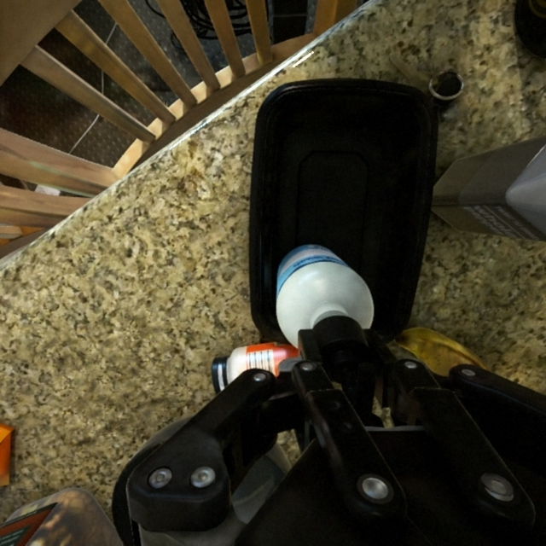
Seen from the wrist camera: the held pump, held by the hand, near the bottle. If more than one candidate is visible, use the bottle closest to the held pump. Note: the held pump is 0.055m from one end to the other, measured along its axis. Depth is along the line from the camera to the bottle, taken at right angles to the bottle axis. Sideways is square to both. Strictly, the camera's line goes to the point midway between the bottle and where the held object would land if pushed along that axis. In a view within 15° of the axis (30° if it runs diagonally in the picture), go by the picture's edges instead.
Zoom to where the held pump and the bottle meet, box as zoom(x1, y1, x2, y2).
zoom(250, 290, 420, 460)
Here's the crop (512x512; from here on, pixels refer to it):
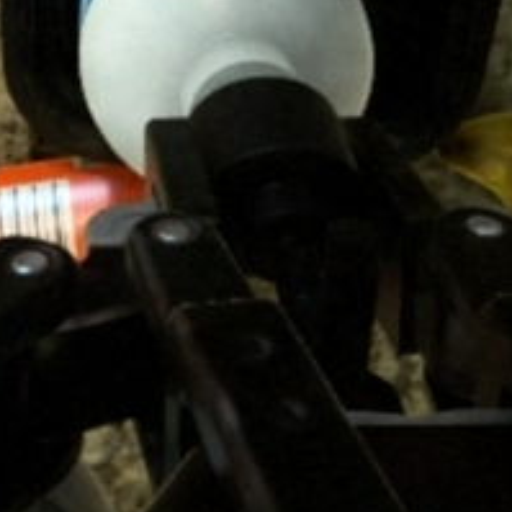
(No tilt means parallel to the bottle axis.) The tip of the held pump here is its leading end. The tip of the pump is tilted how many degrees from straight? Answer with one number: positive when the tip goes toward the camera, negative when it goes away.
+16°
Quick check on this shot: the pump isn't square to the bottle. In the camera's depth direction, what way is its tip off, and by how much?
Toward the camera, 16°
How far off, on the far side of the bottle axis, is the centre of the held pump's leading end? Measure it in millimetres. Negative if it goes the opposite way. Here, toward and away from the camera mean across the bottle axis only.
-3.9
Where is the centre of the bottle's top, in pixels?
[251, 120]
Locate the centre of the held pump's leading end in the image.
[259, 138]
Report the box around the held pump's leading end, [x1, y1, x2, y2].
[179, 73, 339, 198]
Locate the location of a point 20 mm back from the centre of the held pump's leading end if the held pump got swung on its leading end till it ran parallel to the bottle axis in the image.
[282, 190]
